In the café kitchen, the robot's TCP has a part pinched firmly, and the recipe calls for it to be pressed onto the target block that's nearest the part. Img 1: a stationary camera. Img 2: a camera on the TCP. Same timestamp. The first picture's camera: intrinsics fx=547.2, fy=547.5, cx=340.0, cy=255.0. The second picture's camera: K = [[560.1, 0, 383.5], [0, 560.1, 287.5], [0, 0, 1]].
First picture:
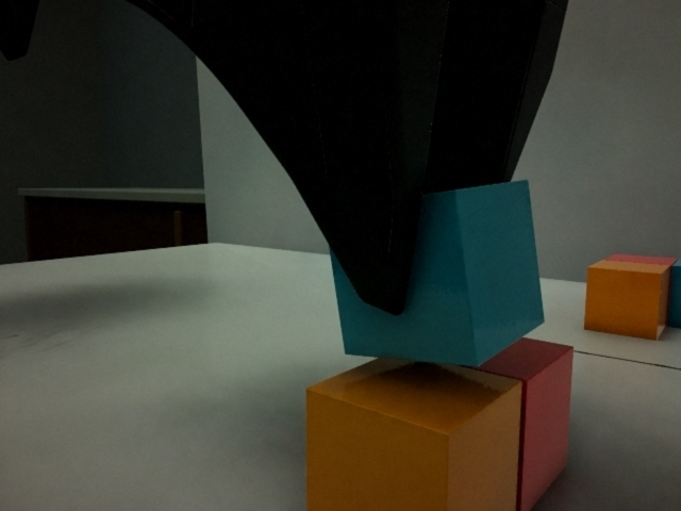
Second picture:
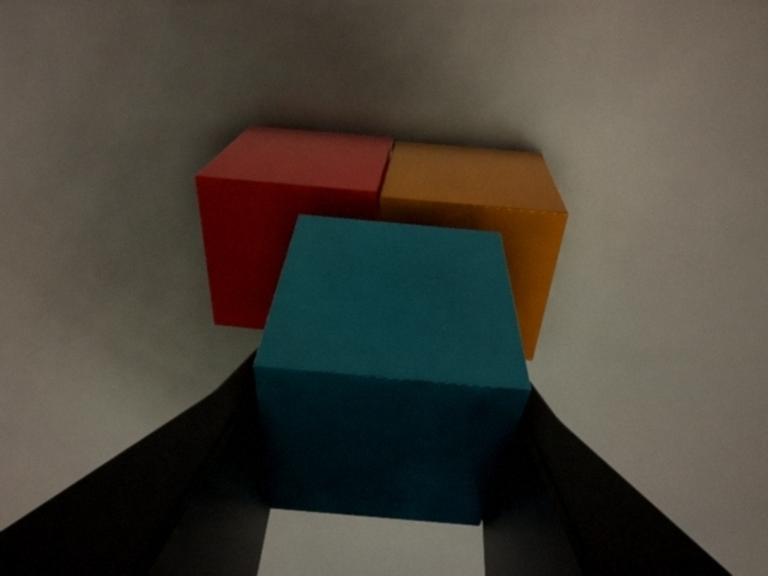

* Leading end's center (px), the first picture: (445, 338)
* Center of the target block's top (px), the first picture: (416, 384)
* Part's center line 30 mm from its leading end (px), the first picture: (431, 230)
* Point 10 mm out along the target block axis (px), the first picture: (416, 345)
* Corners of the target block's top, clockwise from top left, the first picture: (304, 387), (394, 350), (523, 380), (448, 434)
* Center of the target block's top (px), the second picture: (461, 285)
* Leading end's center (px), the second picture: (391, 298)
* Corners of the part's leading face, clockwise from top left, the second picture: (298, 213), (500, 231), (466, 367), (302, 353)
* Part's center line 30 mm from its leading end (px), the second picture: (385, 409)
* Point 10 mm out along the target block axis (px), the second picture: (462, 309)
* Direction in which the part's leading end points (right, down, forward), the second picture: [0.05, -0.64, 0.77]
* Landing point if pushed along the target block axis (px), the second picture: (394, 279)
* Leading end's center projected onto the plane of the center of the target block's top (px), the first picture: (444, 368)
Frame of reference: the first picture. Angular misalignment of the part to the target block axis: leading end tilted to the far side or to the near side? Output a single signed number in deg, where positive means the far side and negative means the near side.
-1
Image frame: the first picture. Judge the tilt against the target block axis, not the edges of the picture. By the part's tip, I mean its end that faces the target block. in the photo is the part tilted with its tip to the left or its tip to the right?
right
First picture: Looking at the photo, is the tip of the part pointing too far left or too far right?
It's pointing too far right.
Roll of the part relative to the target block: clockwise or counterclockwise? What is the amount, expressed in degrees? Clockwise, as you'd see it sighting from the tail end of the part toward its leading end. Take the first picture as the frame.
Clockwise, 2°
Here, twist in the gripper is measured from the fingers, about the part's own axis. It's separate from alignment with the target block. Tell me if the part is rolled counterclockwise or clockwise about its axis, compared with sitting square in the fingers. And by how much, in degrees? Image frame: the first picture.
Clockwise, 2°
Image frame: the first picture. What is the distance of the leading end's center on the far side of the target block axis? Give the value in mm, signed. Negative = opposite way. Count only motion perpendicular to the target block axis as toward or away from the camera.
14
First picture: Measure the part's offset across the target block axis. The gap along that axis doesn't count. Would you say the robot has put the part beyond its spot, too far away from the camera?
Yes
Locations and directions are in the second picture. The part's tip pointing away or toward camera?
toward
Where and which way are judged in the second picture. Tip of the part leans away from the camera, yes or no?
No
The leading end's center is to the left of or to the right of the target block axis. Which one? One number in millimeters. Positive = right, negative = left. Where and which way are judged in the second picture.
-15
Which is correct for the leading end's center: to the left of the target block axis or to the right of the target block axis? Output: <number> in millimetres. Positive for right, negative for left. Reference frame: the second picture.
-15
